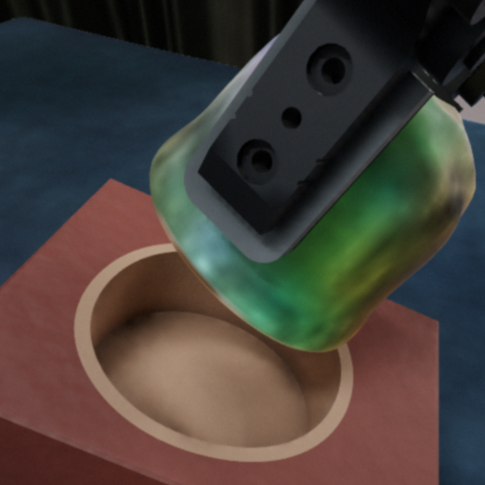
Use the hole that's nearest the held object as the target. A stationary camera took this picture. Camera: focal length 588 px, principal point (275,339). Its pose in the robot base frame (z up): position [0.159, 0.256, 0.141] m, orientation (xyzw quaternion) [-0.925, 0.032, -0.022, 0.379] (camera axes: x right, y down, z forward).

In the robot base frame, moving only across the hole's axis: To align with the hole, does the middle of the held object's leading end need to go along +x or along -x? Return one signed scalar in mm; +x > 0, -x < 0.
-0.8

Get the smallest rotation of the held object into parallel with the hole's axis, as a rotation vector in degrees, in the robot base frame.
[2, -23, -1]

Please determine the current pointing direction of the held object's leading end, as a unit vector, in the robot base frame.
[-0.66, -0.03, -0.75]

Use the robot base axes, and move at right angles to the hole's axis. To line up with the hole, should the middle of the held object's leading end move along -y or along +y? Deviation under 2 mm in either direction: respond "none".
-y

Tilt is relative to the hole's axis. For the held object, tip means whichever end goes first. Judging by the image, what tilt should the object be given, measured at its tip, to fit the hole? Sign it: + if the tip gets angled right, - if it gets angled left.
21.4°

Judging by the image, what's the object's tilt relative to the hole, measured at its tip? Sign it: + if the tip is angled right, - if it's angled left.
-21.4°

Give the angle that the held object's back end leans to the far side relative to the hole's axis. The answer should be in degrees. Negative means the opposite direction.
8.6

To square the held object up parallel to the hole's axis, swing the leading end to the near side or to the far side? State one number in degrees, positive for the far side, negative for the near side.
8.6

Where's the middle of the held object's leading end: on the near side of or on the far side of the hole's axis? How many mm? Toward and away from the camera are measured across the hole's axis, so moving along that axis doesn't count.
far side, 7.1 mm

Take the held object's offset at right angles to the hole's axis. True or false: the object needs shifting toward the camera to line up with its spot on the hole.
True

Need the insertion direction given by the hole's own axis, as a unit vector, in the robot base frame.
[-0.32, 0.00, -0.95]
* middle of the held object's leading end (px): (253,250)
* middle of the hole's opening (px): (223,336)
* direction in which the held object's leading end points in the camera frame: [-0.67, 0.58, 0.46]
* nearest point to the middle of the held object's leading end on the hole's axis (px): (251,268)
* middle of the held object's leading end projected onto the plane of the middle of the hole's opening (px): (226,317)
